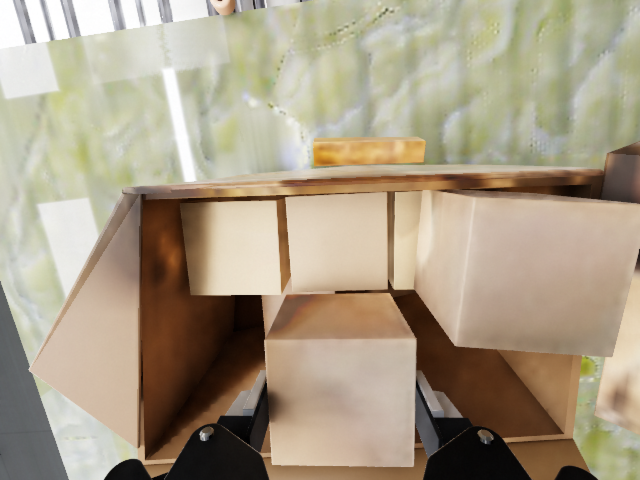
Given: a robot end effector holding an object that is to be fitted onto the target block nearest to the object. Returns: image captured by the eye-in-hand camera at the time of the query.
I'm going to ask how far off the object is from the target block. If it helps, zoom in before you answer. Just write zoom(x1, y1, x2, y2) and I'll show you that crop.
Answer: zoom(200, 200, 480, 480)
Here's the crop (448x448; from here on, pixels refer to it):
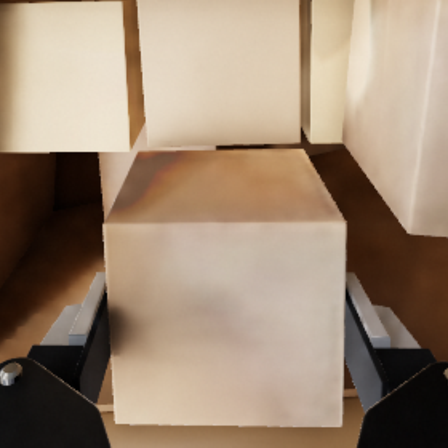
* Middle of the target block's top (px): (157, 170)
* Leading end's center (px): (221, 223)
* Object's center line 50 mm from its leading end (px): (225, 315)
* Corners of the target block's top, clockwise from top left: (94, 117), (215, 114), (219, 221), (103, 222)
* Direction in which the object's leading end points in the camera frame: [0.04, -0.15, 0.99]
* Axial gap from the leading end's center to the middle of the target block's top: 50.4 mm
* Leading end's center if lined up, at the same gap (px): (140, 226)
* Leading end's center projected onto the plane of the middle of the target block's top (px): (221, 167)

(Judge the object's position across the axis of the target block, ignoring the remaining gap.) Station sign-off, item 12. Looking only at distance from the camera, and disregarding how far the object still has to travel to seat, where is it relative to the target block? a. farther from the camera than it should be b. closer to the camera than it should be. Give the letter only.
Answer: b

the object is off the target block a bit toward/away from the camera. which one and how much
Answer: toward, 6.6 mm

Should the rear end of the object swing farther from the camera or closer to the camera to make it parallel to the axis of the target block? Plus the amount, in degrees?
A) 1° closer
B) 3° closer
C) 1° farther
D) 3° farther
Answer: D

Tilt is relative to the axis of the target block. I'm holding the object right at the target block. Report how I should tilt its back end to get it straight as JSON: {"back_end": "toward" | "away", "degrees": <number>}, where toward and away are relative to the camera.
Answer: {"back_end": "away", "degrees": 3}

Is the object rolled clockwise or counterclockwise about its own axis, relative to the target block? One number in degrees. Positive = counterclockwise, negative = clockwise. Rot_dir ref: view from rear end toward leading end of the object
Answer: -1
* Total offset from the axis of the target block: 30.6 mm
